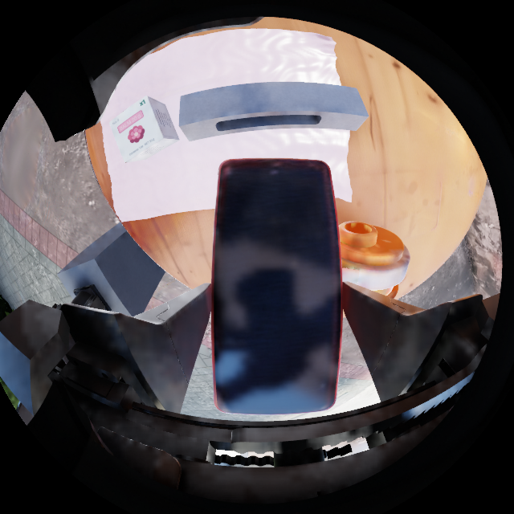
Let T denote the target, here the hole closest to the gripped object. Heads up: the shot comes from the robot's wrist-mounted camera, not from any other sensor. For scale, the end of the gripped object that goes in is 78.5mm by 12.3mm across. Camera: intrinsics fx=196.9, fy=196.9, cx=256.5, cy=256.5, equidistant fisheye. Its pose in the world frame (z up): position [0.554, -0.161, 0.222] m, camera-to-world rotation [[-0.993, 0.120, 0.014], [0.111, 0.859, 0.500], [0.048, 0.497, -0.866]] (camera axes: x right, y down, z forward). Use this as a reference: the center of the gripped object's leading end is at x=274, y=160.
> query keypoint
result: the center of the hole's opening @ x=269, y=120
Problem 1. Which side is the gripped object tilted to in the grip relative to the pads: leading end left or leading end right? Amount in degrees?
right, 1°
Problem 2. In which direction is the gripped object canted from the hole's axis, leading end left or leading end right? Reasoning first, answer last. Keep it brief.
Leading end at x=274, y=160
50 mm back along its center line: x=277, y=226
If it were straight, that would be at x=284, y=229
The difference has a component of 6.8 px left
At about 1.55 px/mm, that's 6.8 / 1.55 = 4.4 mm
Its back end leans asin(4.4 / 50) = 5° that way, so its leading end points right
Answer: right
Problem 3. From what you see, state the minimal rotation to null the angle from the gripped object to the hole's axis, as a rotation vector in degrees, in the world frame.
[-13, -3, 6]
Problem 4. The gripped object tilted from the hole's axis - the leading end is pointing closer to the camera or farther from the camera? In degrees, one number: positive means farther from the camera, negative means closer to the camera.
14
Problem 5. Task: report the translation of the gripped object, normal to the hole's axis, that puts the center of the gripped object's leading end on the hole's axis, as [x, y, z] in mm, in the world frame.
[-0.7, -2.3, 4.6]
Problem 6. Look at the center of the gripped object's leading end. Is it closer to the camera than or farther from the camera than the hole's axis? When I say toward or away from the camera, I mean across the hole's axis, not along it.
farther
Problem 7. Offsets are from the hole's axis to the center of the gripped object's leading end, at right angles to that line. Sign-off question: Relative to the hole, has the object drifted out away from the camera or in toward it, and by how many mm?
Out away from the camera, 5.0 mm
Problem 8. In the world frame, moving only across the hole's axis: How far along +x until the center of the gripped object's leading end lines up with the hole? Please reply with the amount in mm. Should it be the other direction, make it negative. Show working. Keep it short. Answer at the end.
Move right ≈ 1.4 mm, along [-0.99, -0.07, 0.13]
Move farther from the camera ≈ -5.0 mm, along [-0.15, 0.45, -0.88]
x: 1.4 × -0.99 + -5.0 × -0.15 = -0.6 mm
Answer: -0.6
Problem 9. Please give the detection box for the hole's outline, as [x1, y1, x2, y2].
[215, 114, 321, 130]
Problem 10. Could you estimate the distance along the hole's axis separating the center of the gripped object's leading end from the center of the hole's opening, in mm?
32.3 mm
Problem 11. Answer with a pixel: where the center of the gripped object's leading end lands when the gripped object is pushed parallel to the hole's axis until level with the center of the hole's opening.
x=268, y=124
